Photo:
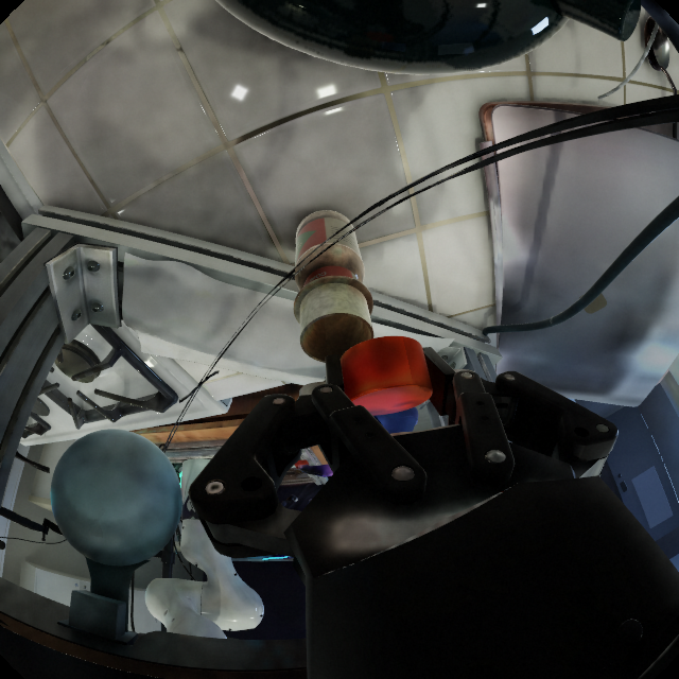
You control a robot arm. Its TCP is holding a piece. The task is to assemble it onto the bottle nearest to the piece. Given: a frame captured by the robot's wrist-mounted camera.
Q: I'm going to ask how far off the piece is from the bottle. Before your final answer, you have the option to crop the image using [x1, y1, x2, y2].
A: [230, 200, 480, 450]
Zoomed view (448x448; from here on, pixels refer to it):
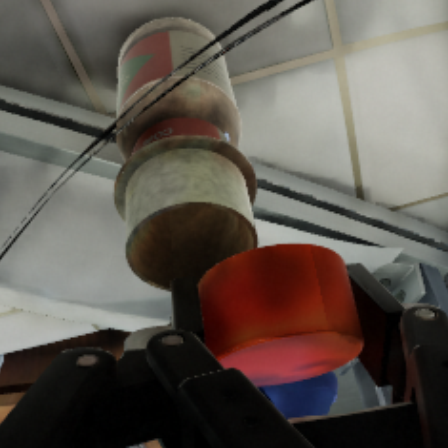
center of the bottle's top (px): [192, 251]
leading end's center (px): [271, 281]
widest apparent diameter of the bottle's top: 134 px
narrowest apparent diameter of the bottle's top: 90 px
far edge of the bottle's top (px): [202, 291]
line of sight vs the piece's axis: 65 deg
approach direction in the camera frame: [-0.09, -0.73, 0.67]
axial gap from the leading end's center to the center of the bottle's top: 8.7 mm
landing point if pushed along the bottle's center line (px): [266, 258]

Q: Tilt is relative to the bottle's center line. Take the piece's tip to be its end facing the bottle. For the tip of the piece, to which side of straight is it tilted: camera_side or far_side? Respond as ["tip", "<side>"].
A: ["tip", "camera_side"]

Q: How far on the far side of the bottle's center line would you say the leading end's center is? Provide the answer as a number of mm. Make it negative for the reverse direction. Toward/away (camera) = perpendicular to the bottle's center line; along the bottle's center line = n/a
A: 8.7
